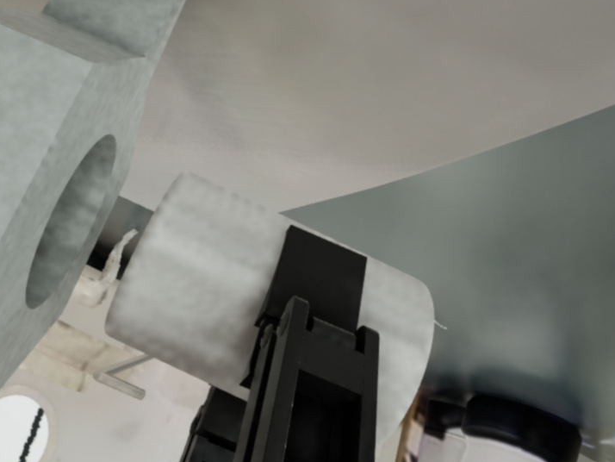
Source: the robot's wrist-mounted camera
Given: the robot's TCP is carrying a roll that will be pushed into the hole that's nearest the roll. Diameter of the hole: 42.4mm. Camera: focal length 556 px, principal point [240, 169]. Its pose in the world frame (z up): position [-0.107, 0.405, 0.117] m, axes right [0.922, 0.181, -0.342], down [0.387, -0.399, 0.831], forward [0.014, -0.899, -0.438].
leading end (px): [144, 248]
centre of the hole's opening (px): [75, 220]
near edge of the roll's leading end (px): [136, 244]
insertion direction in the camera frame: [-0.92, -0.39, -0.01]
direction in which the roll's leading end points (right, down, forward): [-0.90, -0.43, 0.00]
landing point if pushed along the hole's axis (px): [75, 219]
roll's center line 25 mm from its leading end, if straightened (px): [245, 290]
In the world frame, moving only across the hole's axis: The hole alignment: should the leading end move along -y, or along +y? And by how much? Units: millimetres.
0 mm
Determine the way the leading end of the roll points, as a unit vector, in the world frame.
[-1.00, 0.01, -0.04]
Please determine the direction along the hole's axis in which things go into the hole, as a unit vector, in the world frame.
[-1.00, 0.00, 0.00]
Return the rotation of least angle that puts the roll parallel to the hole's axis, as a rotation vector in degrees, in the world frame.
[0, 3, 1]
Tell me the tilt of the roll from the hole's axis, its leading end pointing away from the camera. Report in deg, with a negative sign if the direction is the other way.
0
